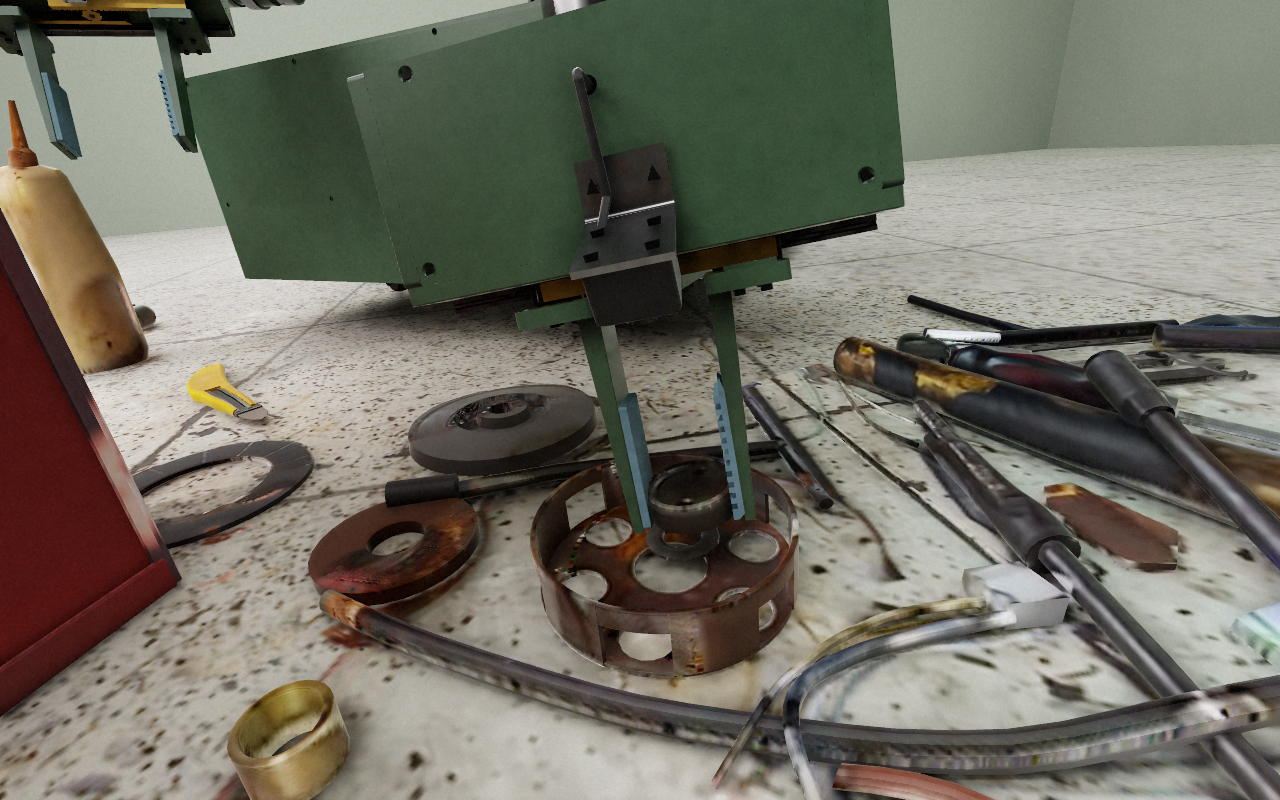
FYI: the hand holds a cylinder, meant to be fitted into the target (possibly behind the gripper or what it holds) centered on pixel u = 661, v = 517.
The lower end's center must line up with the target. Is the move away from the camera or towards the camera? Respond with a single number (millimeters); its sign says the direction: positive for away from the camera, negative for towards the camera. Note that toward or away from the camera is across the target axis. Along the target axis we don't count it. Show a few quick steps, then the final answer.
Lower end at (694, 507), target at (661, 517)
Gap along the axis ≈ 2.5 mm
Pushed straight in, it lands at (695, 513)
Its miss has a component of 3.0 px away from the camera
Scale that way ≈ 1.56 px/mm
Offset = 3.0 / 1.56 = 1.9 mm
Final answer: -1.9
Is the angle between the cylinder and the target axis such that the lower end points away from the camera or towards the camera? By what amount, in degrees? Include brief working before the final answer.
If it were straight, the cylinder would be seen about 56° from end-on
It's seen about 58° from end-on
Its back end leans 58 - 56 = 2° away from the camera, so its lower end points towards the camera
Final answer: Towards, 2°
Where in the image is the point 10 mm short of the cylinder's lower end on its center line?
(690, 484)
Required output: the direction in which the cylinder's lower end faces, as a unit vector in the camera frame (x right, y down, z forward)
[0.21, 0.91, 0.35]
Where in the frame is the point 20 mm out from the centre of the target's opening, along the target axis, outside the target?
(658, 471)
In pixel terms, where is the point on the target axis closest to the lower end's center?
(661, 512)
